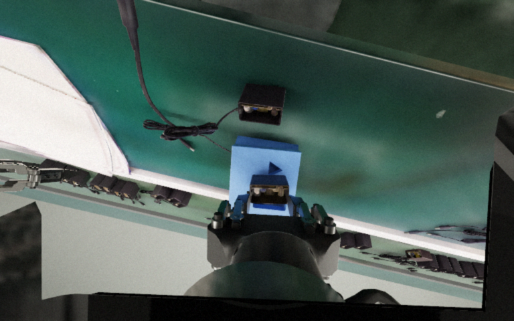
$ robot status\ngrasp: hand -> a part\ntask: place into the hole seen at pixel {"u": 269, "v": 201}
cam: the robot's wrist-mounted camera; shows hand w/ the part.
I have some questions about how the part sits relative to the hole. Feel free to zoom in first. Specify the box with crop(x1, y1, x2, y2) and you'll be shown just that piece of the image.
crop(230, 160, 330, 260)
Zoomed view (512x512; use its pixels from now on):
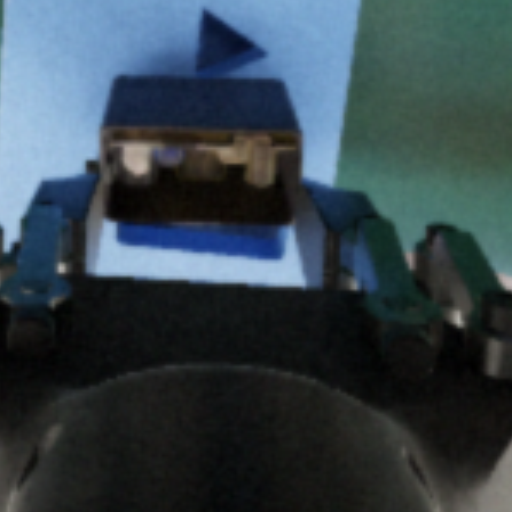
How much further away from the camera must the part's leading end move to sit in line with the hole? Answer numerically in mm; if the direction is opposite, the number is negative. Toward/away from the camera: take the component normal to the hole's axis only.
+30.2
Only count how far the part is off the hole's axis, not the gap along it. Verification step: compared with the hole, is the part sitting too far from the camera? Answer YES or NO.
NO
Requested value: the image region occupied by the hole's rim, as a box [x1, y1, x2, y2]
[114, 158, 295, 261]
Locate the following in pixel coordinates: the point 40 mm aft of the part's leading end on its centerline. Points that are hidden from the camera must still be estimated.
[200, 177]
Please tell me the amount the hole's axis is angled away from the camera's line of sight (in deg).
24°
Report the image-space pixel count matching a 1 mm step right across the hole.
3.4
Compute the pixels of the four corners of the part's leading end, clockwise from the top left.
[111, 73], [286, 77], [282, 163], [111, 158]
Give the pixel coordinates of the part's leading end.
[197, 118]
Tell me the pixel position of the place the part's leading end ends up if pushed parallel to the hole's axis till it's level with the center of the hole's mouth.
[197, 114]
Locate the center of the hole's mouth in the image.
[203, 210]
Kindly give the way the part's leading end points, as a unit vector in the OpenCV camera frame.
[0.05, -0.23, 0.97]
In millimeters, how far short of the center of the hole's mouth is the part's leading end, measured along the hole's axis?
4.1 mm
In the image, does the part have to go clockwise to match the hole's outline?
Yes.
